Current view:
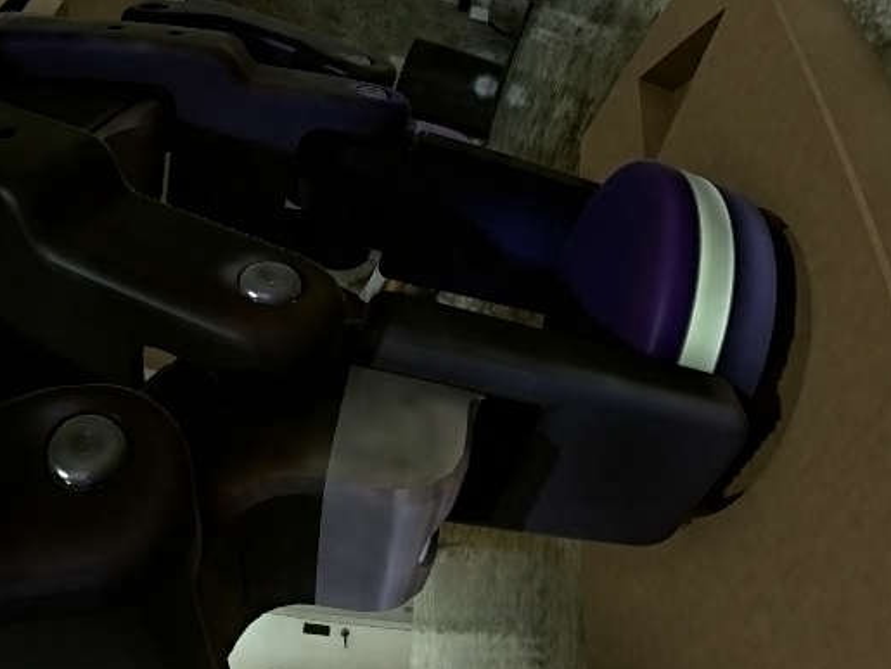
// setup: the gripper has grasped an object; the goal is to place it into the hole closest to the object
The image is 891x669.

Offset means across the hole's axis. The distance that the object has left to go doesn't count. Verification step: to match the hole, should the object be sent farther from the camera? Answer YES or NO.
NO

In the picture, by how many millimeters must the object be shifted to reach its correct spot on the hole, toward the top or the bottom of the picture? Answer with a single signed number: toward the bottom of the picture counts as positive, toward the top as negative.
+3 mm

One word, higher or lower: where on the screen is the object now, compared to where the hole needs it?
higher
